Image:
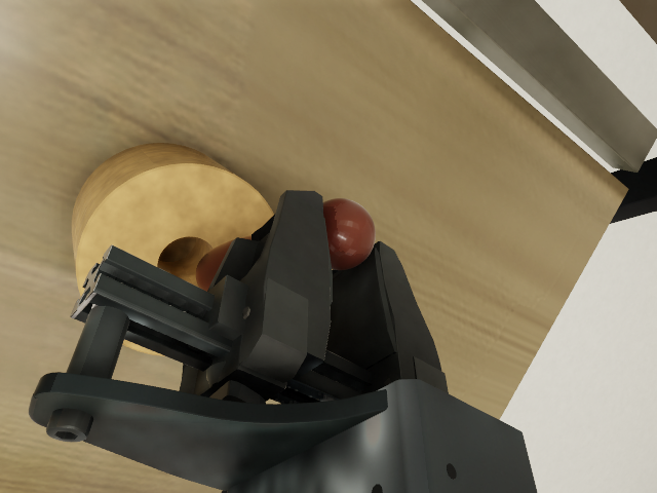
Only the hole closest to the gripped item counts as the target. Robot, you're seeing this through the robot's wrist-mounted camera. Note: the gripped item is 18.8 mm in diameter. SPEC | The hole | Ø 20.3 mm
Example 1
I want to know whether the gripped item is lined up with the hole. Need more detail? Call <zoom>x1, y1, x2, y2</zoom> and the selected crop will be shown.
<zoom>140, 180, 330, 370</zoom>
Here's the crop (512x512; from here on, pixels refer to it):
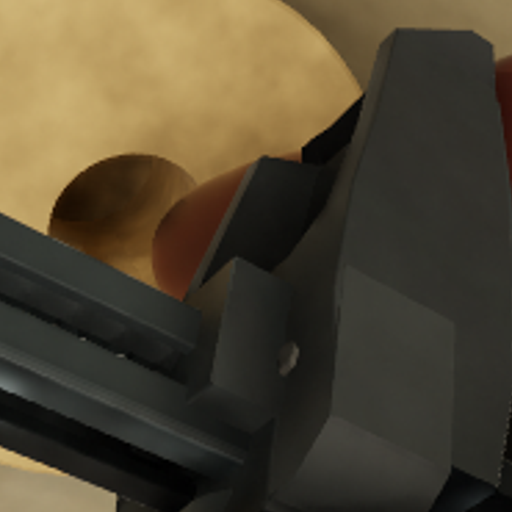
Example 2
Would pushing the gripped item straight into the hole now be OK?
No. Tilt the gripped item's rear end 18° left and 26° toward the bottom of the picture, pivoting on its leading end. Shift the gripped item 8.1 mm left and 3.1 mm toward the top of the picture. Then guide it straight in.
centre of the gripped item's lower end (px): (209, 260)
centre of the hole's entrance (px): (130, 230)
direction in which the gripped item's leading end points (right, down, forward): [-0.64, 0.21, 0.74]
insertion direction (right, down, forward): [-0.43, -0.30, 0.85]
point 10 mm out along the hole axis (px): (148, 258)
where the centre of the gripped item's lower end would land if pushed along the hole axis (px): (196, 243)
